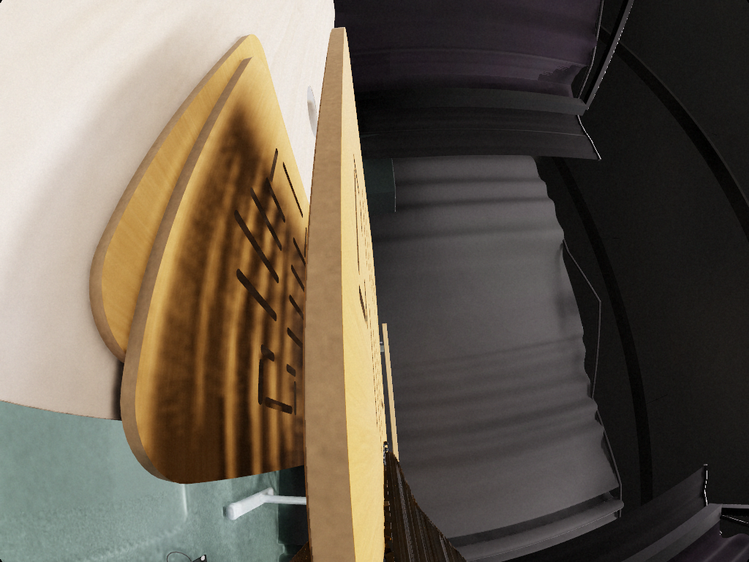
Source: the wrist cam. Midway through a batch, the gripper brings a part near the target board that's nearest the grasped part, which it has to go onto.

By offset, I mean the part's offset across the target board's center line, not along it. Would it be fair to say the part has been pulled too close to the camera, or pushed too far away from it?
pulled
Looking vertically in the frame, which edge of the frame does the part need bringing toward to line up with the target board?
The top edge
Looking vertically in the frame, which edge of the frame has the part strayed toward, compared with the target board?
The bottom edge
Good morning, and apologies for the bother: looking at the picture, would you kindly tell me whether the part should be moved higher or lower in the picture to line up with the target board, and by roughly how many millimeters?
Higher, by 11.2 mm
